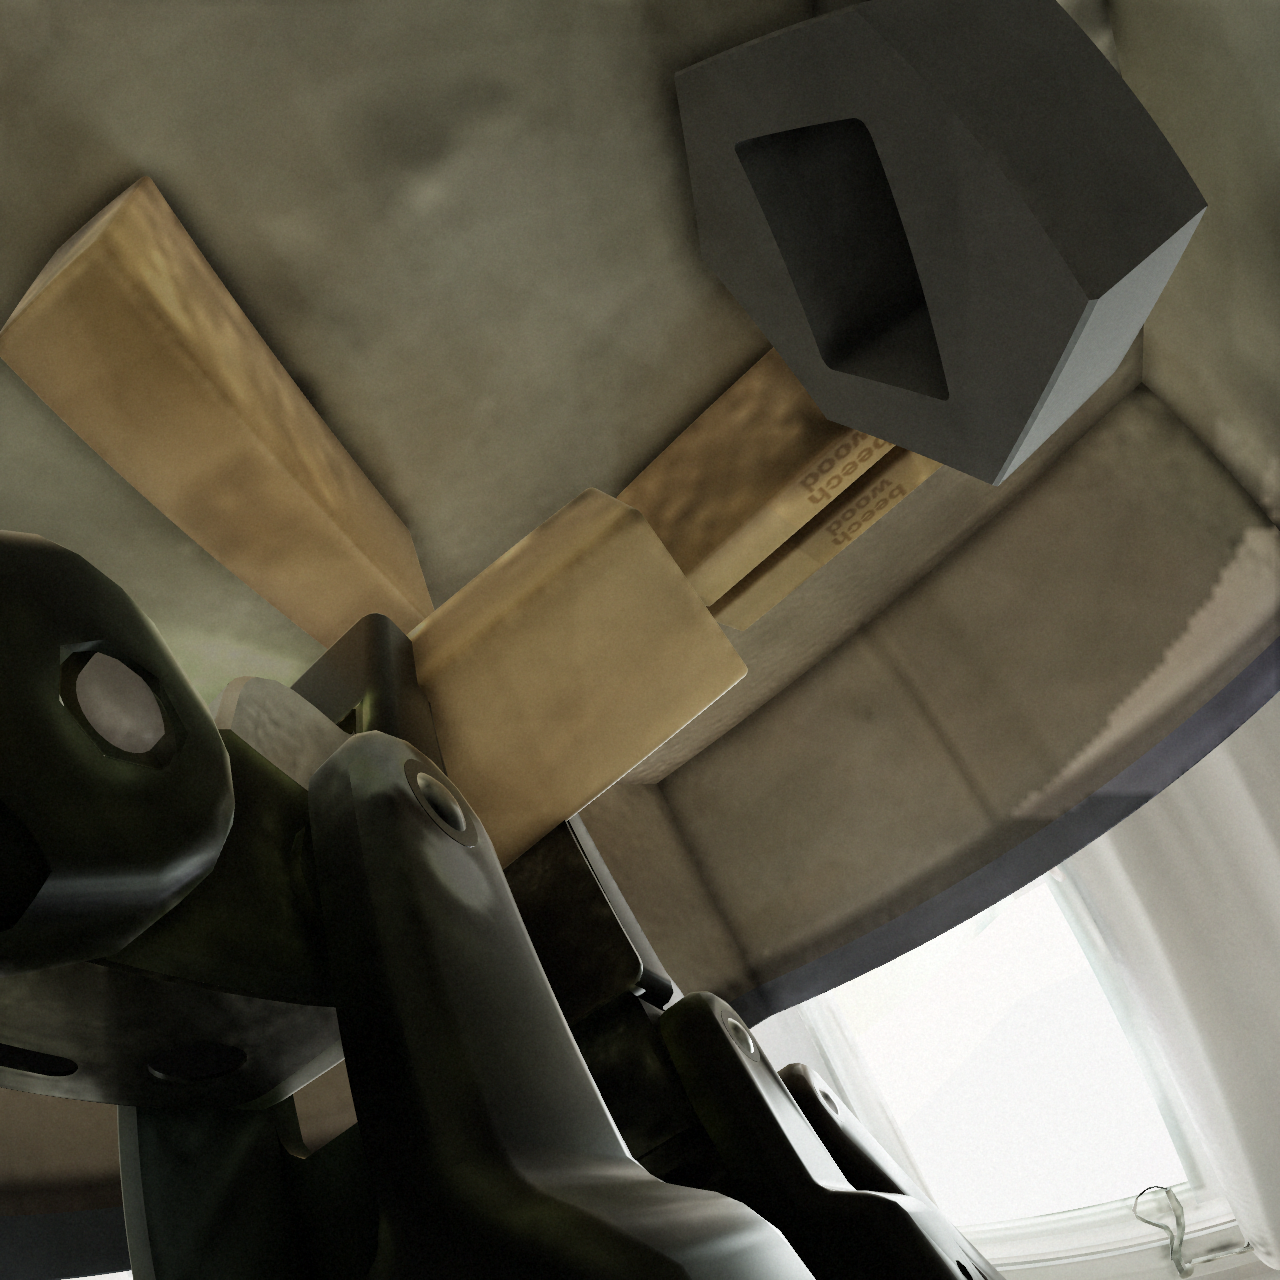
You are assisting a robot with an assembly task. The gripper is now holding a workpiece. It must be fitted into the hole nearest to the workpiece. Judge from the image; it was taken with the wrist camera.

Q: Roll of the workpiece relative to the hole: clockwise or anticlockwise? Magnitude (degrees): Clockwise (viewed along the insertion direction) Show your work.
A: Across its leading end, its midline runs from [611, 492] to [722, 649]
Matched to the hole, that would run from [618, 496] to [714, 643]
So it's rolled about 8° anticlockwise
So: Anticlockwise, 8°
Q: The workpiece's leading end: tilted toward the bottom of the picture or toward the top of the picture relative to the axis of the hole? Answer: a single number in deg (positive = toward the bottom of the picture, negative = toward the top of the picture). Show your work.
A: Leading end at [671, 576]
30 mm back along its center line: [472, 747]
If it were straight, that would be at [467, 740]
The difference has a component of 8.1 px toward the bottom of the picture
At about 8.68 px/mm, that's 8.1 / 8.68 = 0.9 mm
Its back end leans asin(0.9 / 30) = 2° that way, so its leading end points toward the top of the picture
So: -2
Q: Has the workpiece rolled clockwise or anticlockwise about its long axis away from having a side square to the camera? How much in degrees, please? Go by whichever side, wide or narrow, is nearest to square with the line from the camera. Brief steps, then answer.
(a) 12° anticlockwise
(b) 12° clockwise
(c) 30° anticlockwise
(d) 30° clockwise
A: Across its leading end, its midline runs from [611, 492] to [722, 649]
Square to the camera, that would run from [600, 494] to [741, 660]
So it's rolled about 30° clockwise
So: d
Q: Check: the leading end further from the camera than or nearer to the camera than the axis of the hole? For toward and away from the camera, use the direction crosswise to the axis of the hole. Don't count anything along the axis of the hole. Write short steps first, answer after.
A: Leading end at [671, 576], hole at [843, 263]
Gap along the axis ≈ 32.4 mm
Pushed straight in, it lands at [868, 422]
Its miss has a component of 74.4 px further from the camera
Scale that way ≈ 4.64 px/mm
Offset = 74.4 / 4.64 = 16.0 mm
So: Further
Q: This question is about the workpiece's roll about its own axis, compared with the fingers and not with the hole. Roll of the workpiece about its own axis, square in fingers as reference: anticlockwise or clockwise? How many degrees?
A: Anticlockwise, 2°
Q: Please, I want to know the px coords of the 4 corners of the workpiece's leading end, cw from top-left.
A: [589, 481], [639, 506], [753, 674], [694, 627]
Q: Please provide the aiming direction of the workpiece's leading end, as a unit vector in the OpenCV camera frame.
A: [0.76, -0.65, 0.06]
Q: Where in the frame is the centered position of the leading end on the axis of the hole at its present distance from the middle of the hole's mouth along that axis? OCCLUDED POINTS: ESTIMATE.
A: [591, 429]
